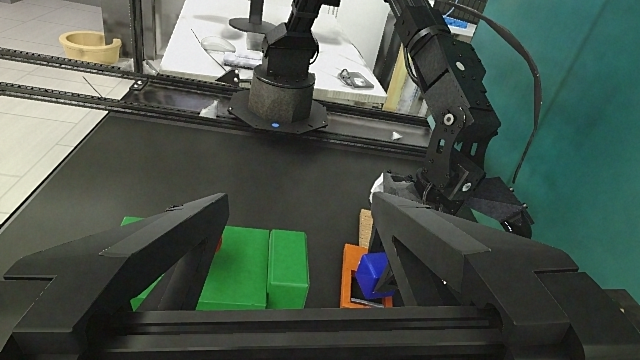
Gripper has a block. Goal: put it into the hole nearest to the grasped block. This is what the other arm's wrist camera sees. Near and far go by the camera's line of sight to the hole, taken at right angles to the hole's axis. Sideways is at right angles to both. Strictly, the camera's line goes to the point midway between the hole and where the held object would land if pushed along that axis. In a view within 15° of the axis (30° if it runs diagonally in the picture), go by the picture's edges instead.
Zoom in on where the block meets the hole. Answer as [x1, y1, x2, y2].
[320, 240, 420, 340]
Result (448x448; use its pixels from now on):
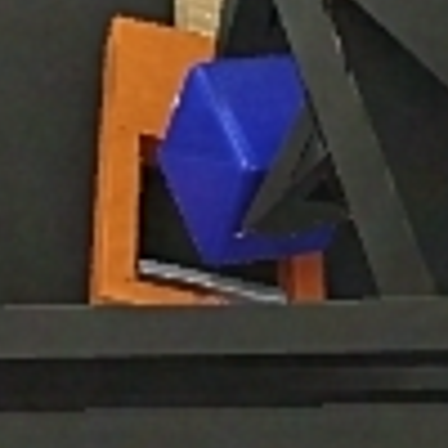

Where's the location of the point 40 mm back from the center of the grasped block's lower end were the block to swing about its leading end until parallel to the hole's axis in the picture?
(277, 107)

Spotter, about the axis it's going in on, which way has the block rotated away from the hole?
Counterclockwise

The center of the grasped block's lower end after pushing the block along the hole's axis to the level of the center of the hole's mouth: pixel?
(233, 218)

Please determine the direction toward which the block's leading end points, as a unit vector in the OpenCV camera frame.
[-0.21, 0.81, 0.55]

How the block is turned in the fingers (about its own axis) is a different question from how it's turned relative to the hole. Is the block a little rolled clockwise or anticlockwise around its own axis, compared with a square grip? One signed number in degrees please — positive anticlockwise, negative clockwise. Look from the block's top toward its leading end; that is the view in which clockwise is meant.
11

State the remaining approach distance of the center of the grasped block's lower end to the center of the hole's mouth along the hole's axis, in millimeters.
5.2 mm

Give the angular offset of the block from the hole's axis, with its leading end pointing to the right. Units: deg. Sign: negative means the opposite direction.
-1

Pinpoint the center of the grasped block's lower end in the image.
(238, 206)

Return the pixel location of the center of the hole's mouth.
(214, 218)

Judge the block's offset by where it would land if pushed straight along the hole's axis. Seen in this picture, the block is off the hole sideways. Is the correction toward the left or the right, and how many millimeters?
Toward the left, 4.9 mm

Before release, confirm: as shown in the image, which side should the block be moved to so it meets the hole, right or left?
Left
